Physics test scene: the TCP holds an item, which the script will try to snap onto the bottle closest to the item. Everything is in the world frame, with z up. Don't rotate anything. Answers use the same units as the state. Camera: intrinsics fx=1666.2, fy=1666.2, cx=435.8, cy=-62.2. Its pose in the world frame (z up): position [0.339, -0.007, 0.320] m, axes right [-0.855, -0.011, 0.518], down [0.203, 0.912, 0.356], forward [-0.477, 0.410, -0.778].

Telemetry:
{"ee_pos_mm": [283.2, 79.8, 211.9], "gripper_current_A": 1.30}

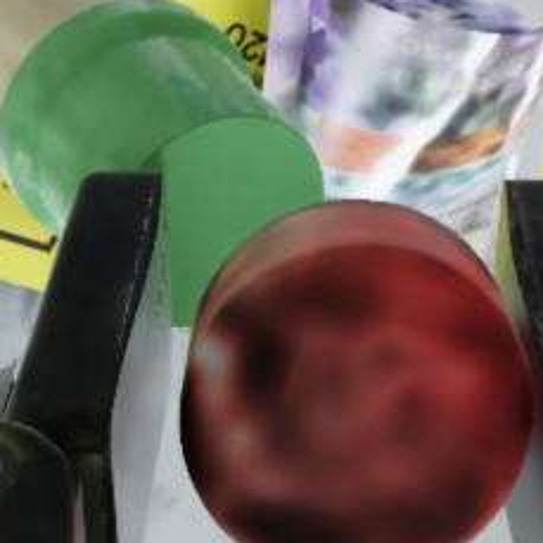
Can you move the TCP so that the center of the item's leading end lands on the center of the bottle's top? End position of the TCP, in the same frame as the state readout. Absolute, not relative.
[282.7, 82.9, 186.8]
